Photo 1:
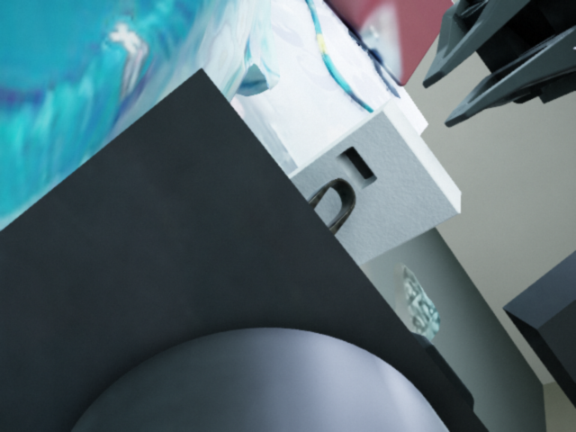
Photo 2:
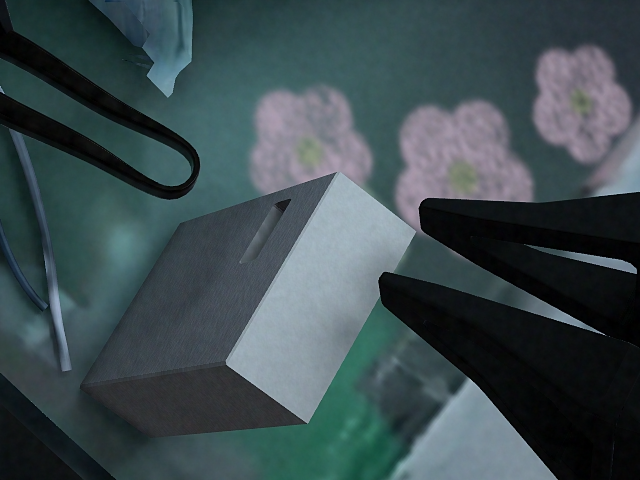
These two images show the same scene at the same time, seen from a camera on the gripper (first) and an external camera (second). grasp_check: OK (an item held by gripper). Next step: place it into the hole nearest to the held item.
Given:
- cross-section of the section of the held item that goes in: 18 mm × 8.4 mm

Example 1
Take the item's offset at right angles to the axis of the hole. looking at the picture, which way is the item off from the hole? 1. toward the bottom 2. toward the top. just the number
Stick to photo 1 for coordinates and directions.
1
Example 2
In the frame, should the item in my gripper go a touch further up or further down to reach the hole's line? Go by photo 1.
up
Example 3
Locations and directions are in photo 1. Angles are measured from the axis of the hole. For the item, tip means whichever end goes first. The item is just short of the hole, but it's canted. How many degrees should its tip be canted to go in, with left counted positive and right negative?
+13.3°
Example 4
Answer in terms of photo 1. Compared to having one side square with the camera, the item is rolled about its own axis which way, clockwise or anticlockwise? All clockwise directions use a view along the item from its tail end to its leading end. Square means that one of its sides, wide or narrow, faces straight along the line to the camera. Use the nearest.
clockwise
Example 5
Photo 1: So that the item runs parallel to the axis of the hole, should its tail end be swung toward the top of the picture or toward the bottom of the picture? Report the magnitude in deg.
13.8 deg up
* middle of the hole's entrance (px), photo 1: (356,168)
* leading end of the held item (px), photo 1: (345,188)
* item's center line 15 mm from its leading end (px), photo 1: (329,206)
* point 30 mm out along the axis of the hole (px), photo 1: (341,191)
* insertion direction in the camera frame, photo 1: [0.34, -0.42, 0.84]
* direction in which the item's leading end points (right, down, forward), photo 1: [0.54, -0.57, 0.62]
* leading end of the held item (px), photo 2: (195,182)
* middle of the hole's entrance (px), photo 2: (265,231)
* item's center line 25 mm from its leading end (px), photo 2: (115,138)
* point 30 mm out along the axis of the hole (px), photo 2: (181,167)
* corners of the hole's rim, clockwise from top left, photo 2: (274,203), (292,197), (255,259), (237,264)
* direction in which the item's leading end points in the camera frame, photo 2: [0.88, 0.48, 0.01]
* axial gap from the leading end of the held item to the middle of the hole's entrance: 24 mm
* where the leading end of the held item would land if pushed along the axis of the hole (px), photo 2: (263,233)
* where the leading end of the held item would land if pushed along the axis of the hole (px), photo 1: (356,170)
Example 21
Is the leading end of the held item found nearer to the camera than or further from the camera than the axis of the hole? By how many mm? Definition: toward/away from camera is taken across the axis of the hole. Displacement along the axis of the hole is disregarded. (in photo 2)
0 mm
